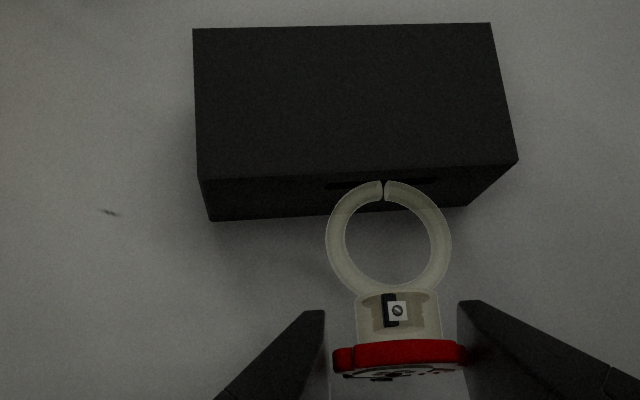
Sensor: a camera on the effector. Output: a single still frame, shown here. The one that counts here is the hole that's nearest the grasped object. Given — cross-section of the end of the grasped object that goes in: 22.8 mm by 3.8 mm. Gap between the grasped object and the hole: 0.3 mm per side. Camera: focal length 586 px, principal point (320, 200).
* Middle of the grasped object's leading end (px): (382, 182)
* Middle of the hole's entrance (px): (382, 183)
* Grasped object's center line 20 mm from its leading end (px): (394, 288)
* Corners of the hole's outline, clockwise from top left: (326, 182), (440, 176), (434, 183), (324, 190)
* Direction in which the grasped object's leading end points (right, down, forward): [-0.07, -0.93, 0.36]
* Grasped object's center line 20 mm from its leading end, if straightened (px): (396, 289)
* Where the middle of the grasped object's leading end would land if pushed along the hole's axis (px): (380, 167)
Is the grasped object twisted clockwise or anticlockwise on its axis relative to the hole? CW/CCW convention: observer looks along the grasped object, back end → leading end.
Clockwise
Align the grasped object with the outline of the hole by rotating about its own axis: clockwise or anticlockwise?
Anticlockwise
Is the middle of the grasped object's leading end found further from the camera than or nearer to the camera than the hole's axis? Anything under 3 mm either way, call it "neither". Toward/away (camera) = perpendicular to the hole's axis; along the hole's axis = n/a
Nearer
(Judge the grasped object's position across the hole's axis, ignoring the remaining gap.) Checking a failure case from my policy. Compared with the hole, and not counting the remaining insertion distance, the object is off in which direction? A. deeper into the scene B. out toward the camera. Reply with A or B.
B
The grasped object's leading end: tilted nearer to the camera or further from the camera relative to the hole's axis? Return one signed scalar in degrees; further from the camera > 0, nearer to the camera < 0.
4
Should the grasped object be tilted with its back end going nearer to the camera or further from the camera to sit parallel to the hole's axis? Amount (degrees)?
4 degrees further
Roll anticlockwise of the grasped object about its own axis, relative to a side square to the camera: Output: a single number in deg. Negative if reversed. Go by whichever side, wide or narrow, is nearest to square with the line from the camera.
-17
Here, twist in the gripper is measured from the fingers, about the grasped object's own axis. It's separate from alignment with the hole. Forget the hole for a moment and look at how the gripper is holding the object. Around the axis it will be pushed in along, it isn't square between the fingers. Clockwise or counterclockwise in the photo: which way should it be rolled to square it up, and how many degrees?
counterclockwise, 12 degrees
